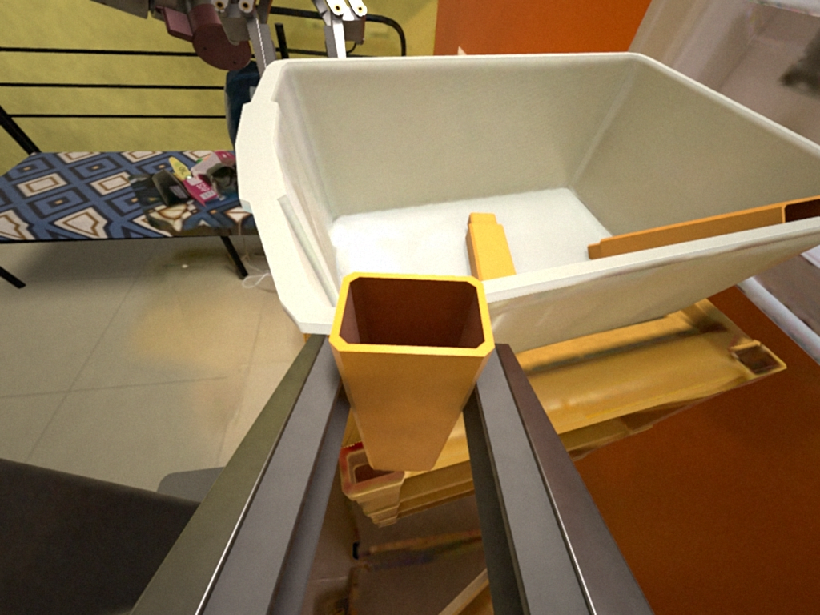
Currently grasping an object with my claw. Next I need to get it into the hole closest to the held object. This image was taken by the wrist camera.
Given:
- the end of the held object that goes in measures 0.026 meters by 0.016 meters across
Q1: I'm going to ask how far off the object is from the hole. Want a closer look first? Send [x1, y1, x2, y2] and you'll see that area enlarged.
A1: [310, 380, 520, 590]
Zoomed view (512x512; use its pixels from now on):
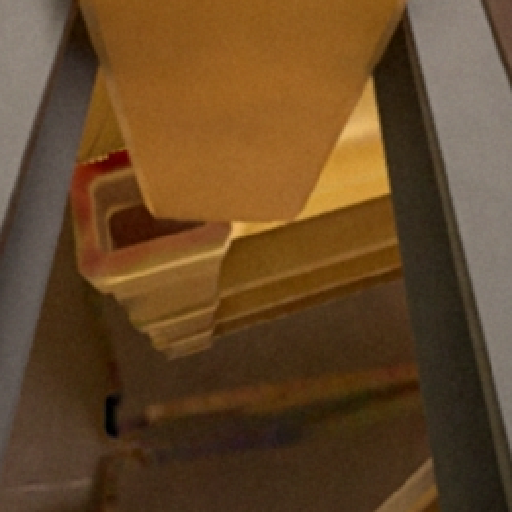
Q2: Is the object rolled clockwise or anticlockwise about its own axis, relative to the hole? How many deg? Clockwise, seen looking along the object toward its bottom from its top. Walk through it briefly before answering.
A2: Across its bottom, its midline runs from [170, 182] to [278, 186]
Matched to the hole, that would run from [171, 198] to [275, 170]
So it's rolled about 16° clockwise
So: Clockwise, 16 degrees
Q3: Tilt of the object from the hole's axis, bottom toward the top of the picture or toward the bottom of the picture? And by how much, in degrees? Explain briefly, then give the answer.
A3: Bottom at [224, 184]
50 mm back along its center line: [229, 123]
If it were straight, that would be at [231, 123]
The difference has a component of 0.2 px toward the top of the picture
At about 5.52 px/mm, that's 0.2 / 5.52 = 0.0 mm
Its top leans asin(0.0 / 50) = 0° that way
So: 0 degrees
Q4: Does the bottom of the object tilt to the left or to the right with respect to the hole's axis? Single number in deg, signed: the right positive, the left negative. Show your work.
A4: Bottom at [224, 184]
50 mm back along its center line: [229, 123]
If it were straight, that would be at [231, 123]
The difference has a component of 2.5 px to the left
At about 5.3 px/mm, that's 2.5 / 5.3 = 0.5 mm
Its top leans asin(0.5 / 50) = 1° that way, so its bottom points to the right
So: +1
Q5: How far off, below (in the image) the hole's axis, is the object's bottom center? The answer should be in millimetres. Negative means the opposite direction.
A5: -3.4
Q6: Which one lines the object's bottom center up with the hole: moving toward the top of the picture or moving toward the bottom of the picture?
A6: Down
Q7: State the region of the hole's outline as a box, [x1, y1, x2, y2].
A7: [87, 149, 212, 257]
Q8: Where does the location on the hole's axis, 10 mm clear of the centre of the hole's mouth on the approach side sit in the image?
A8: [146, 191]
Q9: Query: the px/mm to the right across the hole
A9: 4.2
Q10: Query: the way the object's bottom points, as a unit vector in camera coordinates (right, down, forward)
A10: [-0.04, 0.62, 0.78]
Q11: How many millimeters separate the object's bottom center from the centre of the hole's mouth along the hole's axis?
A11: Hard to tell from nearly end-on: roughly 0 to 16 mm. A side view would settle it.
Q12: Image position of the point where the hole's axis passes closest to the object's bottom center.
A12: [148, 199]
